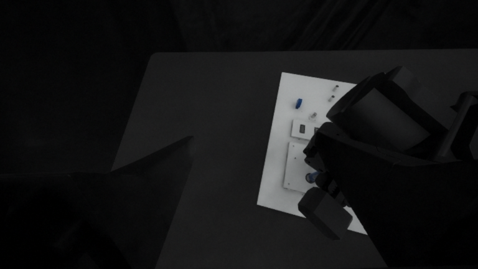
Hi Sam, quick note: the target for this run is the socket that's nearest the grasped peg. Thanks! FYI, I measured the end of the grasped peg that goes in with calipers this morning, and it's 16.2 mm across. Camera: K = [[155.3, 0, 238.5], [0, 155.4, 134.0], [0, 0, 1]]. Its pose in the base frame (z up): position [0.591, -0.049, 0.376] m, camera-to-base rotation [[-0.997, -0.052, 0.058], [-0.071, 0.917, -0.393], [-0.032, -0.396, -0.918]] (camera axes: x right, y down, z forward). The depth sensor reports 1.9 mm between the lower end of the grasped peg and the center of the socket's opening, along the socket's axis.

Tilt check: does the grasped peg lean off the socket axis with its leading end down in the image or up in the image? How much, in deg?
Can't tell exactly from this view: somewhere between 9° up and 68° down. A closer look or another angle would help.
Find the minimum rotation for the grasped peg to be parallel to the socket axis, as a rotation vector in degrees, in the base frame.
[-1, 0, 0]
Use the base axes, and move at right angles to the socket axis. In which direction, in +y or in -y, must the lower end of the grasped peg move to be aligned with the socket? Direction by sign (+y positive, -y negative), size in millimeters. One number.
2.0
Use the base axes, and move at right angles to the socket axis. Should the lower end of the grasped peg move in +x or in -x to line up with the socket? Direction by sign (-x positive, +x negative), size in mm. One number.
-3.7
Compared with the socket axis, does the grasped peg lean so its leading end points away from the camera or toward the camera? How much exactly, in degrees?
Can't tell exactly from this view: somewhere between 44° toward and 33° away. I'd look again from closer, or from another side.
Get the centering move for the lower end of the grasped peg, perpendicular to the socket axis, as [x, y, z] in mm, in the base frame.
[3.7, 2.0, 0.0]
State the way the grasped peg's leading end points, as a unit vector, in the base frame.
[-0.01, 0.02, -1.00]
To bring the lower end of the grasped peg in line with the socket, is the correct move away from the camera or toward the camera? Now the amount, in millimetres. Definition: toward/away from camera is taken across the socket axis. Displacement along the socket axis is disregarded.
Hard to tell from this view: probably between 12.0 mm toward and 1.0 mm toward. A closer look or another angle would help.
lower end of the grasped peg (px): [312, 177]
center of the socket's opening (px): [310, 178]
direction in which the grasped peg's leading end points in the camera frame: [0.04, 0.41, 0.91]
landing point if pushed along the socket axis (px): [312, 177]
